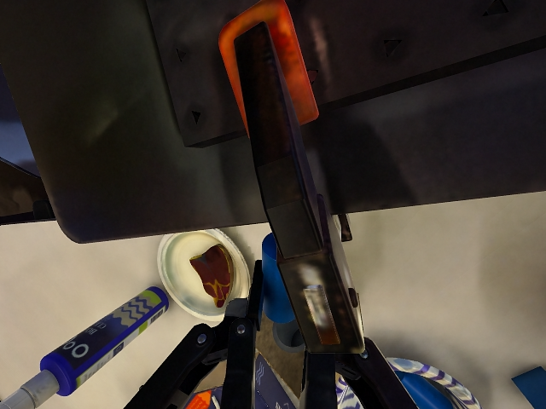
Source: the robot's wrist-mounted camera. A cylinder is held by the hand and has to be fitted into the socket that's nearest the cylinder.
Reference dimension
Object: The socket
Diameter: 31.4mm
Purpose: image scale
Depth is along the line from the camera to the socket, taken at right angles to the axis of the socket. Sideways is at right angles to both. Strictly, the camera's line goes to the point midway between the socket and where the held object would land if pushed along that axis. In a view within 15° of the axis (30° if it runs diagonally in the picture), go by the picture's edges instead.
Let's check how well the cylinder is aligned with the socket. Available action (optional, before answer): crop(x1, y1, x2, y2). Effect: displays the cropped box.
crop(240, 260, 350, 370)
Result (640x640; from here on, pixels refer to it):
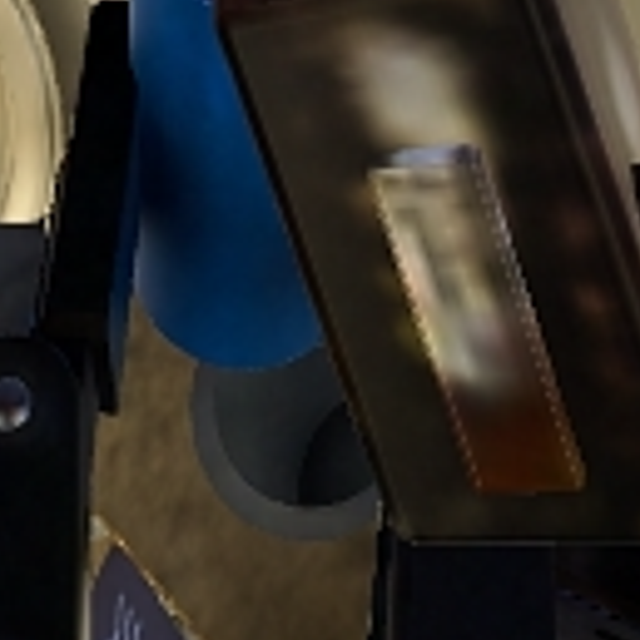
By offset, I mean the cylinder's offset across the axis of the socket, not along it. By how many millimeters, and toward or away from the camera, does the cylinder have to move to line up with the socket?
1.2 mm away from the camera.
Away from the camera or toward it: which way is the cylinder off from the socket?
toward
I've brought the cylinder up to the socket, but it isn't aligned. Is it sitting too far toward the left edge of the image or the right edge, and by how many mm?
The right edge, 1.8 mm
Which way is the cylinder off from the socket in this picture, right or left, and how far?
Right, 1.8 mm
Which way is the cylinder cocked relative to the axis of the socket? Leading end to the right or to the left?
Left
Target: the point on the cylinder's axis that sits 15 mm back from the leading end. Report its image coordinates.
(246, 185)
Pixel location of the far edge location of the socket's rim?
(257, 303)
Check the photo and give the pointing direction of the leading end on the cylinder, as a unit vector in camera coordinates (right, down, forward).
[-0.02, 0.86, 0.52]
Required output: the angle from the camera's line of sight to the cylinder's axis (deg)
33.5
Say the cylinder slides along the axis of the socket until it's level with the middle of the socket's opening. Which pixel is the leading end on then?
(329, 381)
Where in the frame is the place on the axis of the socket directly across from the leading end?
(226, 263)
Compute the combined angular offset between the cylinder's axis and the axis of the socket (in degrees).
24.3
